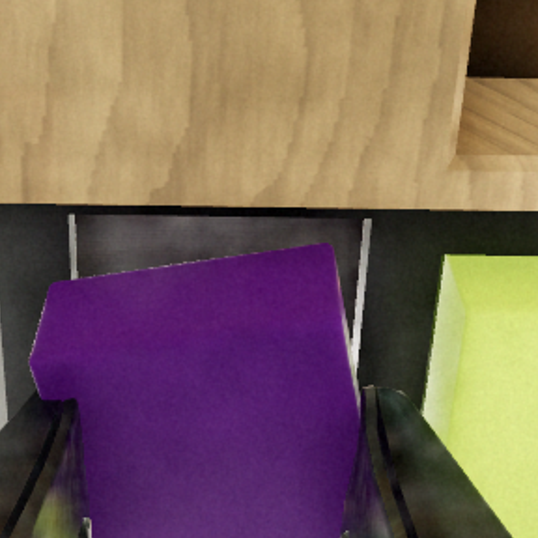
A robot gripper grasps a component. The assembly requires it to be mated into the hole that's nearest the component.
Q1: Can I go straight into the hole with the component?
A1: No. Turn the component 12 degrees clockwise, as seen from its back end. Then slide it straight in.

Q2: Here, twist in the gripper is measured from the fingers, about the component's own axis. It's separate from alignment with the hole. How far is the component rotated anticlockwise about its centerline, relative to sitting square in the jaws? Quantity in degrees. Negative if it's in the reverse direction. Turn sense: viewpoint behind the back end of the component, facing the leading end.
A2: 12

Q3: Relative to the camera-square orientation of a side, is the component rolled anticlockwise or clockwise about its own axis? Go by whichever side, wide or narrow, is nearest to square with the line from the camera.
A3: anticlockwise

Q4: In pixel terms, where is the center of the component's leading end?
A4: [216, 369]

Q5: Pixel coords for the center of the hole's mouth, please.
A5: [217, 336]

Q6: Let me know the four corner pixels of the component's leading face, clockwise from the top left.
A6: [48, 279], [332, 237], [370, 451], [114, 484]

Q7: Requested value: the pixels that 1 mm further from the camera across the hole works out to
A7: 7.7

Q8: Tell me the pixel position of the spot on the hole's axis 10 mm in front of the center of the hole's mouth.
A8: [217, 408]

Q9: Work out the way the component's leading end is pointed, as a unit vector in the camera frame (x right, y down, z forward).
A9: [0.00, -0.42, 0.91]

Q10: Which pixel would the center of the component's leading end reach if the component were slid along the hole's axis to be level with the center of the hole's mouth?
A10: [216, 336]

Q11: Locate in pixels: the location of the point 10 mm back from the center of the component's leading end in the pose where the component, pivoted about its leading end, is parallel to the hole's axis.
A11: [215, 447]

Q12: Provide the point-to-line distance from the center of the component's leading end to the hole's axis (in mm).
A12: 0 mm
